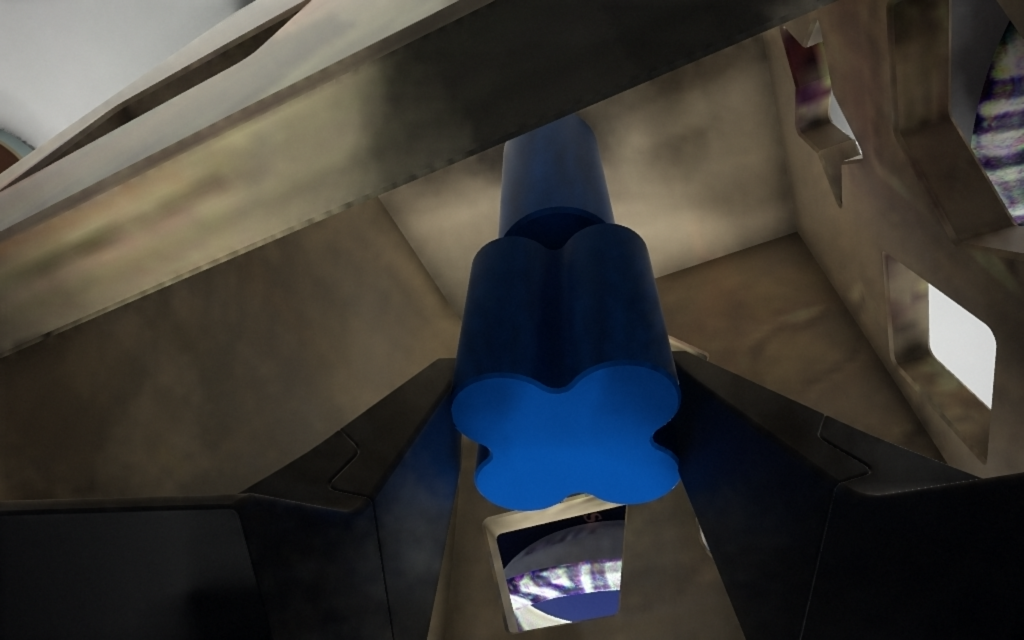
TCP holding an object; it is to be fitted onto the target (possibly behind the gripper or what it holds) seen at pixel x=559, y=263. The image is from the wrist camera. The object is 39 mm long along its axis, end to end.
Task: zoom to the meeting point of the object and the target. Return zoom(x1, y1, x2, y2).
zoom(390, 60, 810, 480)
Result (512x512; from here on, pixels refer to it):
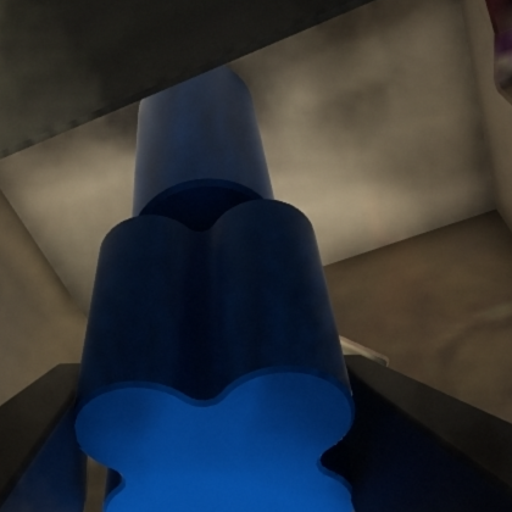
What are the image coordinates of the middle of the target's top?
(206,248)
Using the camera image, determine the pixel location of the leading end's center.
(212,293)
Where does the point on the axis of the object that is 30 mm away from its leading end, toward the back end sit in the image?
(217,420)
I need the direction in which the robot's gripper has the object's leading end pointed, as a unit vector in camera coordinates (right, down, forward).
[0.04, -0.64, 0.77]
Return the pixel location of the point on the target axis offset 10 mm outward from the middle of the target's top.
(208,280)
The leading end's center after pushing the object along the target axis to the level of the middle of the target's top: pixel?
(209,250)
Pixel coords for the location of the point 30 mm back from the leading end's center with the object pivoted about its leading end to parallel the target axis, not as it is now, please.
(223,421)
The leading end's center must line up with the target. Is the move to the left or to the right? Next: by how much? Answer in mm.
Left, 1 mm
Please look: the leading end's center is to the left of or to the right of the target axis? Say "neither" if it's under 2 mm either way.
neither
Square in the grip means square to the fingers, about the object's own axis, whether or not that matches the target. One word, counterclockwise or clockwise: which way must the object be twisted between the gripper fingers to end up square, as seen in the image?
clockwise
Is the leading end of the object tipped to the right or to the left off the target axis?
Right
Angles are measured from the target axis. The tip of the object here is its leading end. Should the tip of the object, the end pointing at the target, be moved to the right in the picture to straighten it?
No
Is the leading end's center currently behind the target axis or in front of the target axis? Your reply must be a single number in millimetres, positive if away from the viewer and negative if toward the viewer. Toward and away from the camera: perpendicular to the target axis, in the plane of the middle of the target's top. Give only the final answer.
1
